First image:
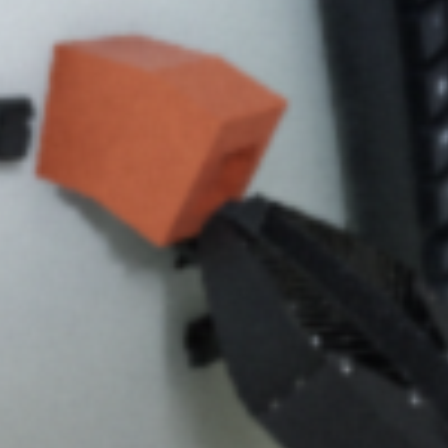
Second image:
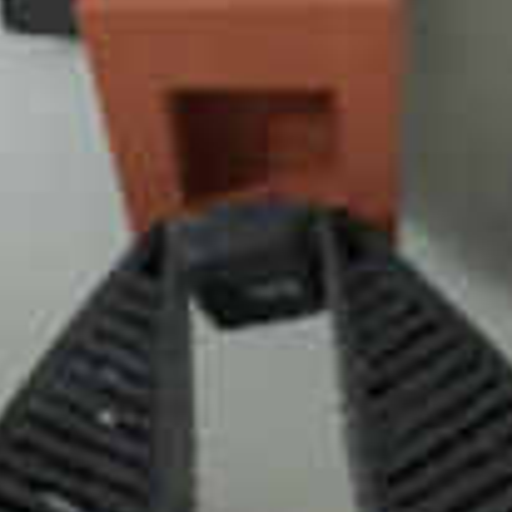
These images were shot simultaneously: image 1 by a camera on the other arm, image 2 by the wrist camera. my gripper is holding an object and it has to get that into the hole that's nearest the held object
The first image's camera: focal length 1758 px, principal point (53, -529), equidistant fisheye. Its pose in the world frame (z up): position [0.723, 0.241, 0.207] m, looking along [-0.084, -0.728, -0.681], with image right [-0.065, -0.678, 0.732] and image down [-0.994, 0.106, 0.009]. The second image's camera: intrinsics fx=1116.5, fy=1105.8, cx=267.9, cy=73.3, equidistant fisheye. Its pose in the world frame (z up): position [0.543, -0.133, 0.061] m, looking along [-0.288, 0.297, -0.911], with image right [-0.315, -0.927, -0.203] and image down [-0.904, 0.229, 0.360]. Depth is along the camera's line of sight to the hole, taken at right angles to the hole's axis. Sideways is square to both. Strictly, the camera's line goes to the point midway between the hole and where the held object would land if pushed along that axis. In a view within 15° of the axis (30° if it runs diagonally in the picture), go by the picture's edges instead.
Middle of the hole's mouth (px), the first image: (225, 179)
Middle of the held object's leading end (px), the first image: (216, 217)
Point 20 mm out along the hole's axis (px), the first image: (283, 219)
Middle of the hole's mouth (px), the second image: (254, 151)
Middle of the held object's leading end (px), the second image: (252, 227)
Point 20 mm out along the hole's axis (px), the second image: (236, 278)
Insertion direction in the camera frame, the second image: [0.09, -0.64, 0.76]
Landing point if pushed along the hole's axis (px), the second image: (255, 209)
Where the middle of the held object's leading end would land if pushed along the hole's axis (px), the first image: (208, 211)
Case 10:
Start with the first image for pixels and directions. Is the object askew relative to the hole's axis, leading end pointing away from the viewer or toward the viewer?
Toward
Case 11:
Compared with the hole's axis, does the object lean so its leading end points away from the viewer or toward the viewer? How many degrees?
7.6 degrees toward
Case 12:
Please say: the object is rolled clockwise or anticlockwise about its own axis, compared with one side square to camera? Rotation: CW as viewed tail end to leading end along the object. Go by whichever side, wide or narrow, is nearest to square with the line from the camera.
Anticlockwise
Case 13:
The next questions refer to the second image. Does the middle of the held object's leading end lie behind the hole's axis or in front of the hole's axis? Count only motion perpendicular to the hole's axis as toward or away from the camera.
Behind
